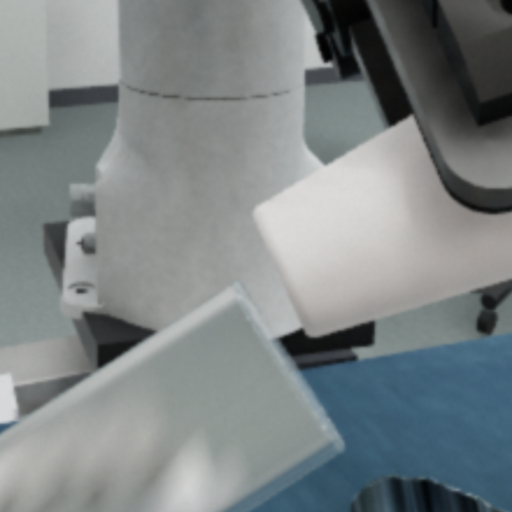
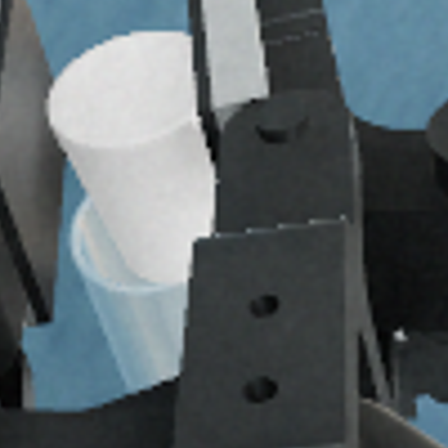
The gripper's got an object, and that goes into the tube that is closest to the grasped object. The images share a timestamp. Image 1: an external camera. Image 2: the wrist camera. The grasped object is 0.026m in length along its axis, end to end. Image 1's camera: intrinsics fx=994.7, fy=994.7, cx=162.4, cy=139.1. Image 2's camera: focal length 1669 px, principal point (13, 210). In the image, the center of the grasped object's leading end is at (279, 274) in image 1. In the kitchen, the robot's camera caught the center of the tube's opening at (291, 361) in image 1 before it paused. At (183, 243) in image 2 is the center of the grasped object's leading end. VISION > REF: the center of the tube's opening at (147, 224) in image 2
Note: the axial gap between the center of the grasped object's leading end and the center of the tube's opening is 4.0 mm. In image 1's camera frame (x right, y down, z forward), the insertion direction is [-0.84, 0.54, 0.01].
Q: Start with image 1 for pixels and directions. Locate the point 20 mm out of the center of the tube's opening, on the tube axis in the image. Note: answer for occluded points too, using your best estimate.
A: (446, 261)

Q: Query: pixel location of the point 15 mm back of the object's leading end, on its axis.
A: (408, 217)

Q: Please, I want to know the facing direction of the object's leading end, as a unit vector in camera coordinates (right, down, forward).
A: [-0.91, 0.41, 0.06]

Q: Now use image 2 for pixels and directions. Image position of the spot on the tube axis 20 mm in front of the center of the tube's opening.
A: (113, 126)

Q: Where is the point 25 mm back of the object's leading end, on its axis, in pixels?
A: (134, 92)

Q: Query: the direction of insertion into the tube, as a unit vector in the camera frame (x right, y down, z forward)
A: [0.27, 0.60, 0.75]

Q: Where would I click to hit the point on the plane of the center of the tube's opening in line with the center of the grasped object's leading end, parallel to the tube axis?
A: (189, 262)

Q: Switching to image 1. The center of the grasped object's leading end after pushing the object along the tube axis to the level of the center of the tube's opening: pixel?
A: (247, 294)

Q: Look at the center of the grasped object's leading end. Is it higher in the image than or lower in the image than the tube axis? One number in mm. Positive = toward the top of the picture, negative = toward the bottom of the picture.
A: 8

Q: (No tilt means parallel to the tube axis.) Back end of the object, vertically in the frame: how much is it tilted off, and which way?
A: 9°, down

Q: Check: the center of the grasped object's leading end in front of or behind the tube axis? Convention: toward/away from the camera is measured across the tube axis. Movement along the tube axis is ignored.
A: in front

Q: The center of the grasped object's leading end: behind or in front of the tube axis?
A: in front
